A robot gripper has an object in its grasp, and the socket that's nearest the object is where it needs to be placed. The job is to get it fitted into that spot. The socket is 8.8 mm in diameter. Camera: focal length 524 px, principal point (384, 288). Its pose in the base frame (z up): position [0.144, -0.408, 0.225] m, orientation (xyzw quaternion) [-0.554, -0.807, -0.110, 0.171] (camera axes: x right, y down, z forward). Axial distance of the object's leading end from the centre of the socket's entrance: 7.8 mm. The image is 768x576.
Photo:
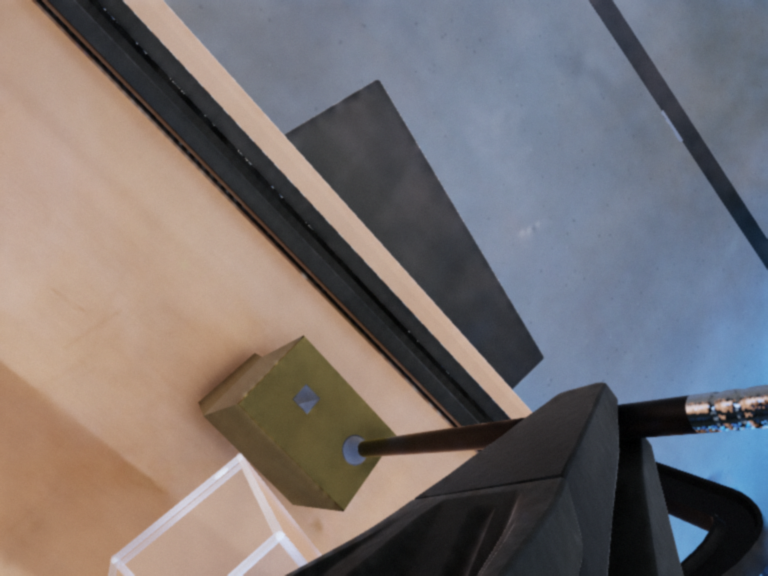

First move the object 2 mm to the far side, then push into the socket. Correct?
Yes. It's already straight, so go ahead.
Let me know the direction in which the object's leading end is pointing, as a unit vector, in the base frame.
[0.33, -0.06, -0.94]
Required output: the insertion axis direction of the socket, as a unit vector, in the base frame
[0.31, -0.05, -0.95]
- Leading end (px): (362, 449)
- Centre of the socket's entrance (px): (355, 450)
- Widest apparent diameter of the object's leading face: 16 px
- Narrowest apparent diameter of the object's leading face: 13 px
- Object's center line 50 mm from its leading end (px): (468, 438)
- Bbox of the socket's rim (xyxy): [343, 436, 366, 464]
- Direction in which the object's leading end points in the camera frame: [-0.53, 0.30, 0.79]
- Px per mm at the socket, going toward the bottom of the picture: 3.2
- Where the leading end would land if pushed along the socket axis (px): (350, 450)
